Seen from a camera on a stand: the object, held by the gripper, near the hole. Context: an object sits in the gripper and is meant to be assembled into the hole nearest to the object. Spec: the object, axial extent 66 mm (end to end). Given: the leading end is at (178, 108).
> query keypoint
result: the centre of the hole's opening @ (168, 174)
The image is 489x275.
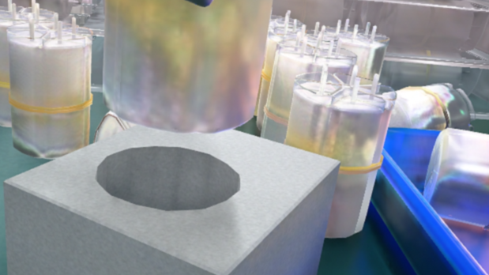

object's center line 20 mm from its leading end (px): (185, 29)
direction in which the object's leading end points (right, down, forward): [-0.10, 0.92, 0.38]
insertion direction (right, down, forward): [-0.09, 0.92, 0.38]
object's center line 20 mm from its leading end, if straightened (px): (185, 29)
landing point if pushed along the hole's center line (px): (171, 190)
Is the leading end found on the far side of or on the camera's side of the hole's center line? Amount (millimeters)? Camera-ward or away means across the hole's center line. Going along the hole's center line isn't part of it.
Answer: camera's side, 9.8 mm
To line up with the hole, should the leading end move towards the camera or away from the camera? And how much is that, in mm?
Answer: away, 9.8 mm
